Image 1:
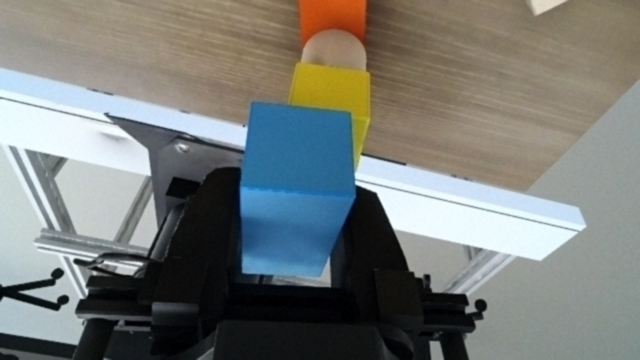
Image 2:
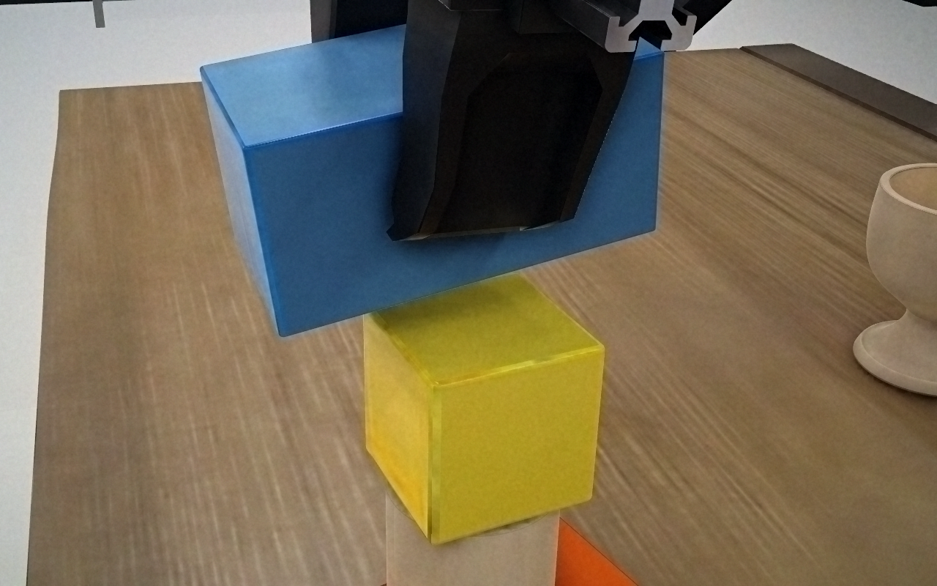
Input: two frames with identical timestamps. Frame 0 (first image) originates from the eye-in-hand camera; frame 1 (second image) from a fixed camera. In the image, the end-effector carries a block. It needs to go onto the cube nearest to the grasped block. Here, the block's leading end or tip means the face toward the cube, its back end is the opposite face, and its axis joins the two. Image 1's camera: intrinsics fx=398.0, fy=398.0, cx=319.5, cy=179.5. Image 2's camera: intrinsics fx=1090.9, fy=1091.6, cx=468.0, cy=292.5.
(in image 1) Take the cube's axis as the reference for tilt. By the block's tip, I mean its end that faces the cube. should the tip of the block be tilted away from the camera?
yes
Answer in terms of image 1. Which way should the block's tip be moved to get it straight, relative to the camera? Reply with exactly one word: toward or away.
away
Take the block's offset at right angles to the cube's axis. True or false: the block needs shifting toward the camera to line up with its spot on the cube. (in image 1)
True
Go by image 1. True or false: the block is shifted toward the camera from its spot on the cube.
False
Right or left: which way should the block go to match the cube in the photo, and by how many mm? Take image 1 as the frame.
Right, 10.0 mm
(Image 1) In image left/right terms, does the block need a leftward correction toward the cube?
No
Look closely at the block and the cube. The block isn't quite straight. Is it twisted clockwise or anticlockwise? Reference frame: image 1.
clockwise
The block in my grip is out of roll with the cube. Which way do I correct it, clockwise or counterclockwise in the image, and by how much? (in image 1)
Counterclockwise, by 4°.
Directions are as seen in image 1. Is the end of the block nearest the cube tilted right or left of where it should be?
left
